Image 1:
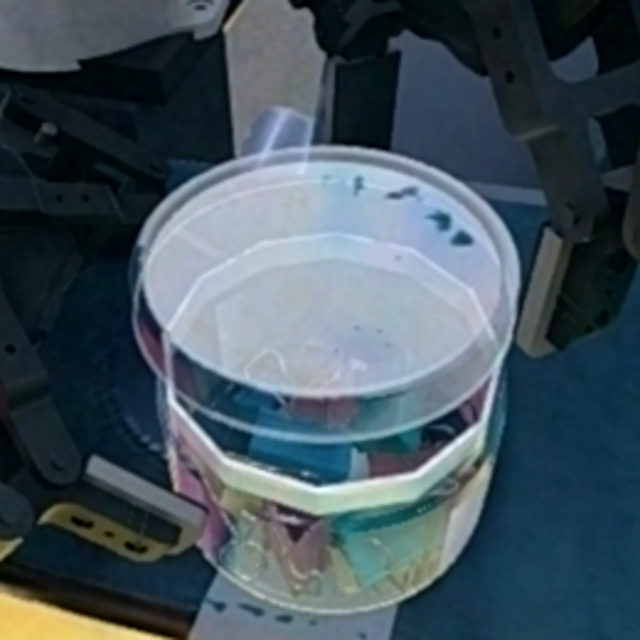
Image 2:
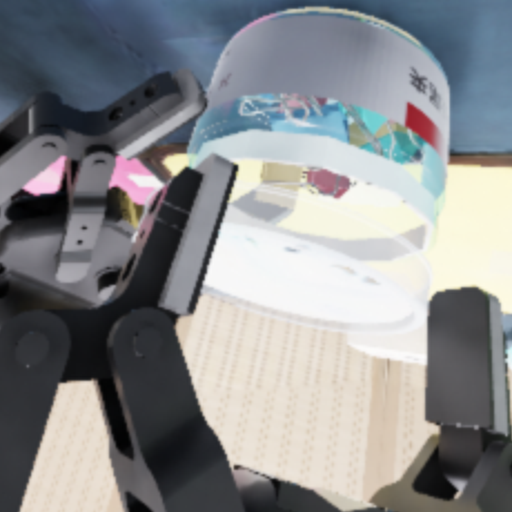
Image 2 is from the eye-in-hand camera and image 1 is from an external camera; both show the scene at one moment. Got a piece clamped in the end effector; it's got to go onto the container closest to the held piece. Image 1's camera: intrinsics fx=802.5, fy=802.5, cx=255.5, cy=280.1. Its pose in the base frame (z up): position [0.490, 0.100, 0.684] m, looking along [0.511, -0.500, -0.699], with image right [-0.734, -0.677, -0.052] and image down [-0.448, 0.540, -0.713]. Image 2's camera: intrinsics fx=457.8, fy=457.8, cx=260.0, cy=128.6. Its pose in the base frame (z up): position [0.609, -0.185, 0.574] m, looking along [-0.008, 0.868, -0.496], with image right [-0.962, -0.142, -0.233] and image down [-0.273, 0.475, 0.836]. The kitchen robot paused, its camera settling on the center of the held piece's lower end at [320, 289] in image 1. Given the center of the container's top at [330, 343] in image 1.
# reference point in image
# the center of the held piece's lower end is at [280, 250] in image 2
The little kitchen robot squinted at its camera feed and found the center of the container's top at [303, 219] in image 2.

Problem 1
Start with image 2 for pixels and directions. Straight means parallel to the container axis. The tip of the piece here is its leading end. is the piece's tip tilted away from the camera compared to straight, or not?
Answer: yes
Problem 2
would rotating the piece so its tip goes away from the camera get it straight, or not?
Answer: no
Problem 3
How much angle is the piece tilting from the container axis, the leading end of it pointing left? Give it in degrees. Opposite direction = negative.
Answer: -1
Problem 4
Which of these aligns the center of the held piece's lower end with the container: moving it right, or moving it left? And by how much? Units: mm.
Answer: right, 6.0 mm
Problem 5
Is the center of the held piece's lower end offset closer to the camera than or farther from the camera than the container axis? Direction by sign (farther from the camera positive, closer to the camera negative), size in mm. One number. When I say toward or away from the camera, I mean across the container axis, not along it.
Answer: -4.3
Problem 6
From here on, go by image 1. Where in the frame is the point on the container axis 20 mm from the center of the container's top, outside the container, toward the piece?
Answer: [331, 293]
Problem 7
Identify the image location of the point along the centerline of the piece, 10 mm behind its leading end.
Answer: [320, 261]
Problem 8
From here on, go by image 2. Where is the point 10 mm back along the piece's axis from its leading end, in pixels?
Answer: [274, 277]
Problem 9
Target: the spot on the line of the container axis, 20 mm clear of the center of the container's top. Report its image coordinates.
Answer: [293, 271]
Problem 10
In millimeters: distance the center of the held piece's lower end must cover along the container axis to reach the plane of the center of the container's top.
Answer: 14.9 mm
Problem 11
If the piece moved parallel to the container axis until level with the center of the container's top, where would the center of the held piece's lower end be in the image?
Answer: [289, 212]
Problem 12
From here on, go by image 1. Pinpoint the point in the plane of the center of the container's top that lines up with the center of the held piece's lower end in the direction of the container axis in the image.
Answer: [319, 325]
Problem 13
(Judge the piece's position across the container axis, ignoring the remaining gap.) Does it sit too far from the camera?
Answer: Yes.
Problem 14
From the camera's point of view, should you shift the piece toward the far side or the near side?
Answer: The near side
